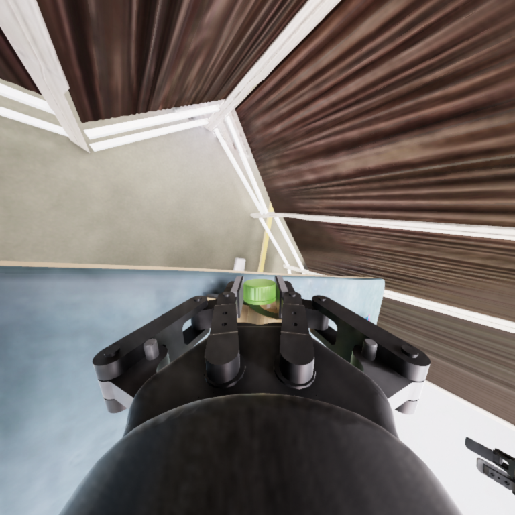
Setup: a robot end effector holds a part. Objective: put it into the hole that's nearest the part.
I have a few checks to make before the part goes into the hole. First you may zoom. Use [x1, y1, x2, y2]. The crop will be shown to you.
[200, 240, 310, 350]
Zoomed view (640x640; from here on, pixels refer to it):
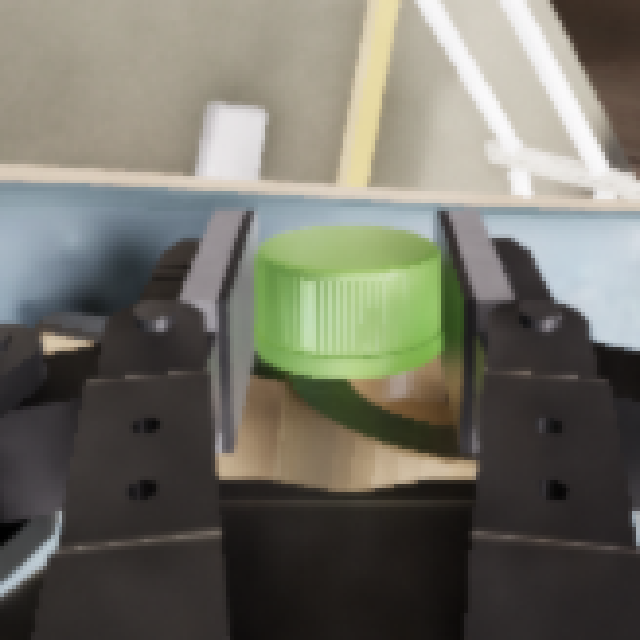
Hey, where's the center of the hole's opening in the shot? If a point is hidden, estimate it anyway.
(443, 384)
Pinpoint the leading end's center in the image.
(348, 341)
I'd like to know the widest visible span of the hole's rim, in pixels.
195
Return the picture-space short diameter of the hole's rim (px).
74
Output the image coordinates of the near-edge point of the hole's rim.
(443, 426)
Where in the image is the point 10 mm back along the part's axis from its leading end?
(348, 281)
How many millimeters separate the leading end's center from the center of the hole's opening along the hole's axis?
5.1 mm
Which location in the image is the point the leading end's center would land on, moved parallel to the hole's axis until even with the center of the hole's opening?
(344, 372)
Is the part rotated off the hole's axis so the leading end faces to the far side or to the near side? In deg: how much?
1° to the far side
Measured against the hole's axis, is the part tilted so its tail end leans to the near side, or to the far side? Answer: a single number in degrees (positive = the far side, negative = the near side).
-1
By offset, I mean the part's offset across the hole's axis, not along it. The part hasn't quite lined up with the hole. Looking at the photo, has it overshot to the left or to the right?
It has overshot to the left.
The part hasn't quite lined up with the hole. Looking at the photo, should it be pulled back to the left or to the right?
It should be pulled back to the right.
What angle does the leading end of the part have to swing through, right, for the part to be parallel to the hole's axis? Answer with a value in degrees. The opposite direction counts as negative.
-7
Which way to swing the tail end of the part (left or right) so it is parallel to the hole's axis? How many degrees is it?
7° right
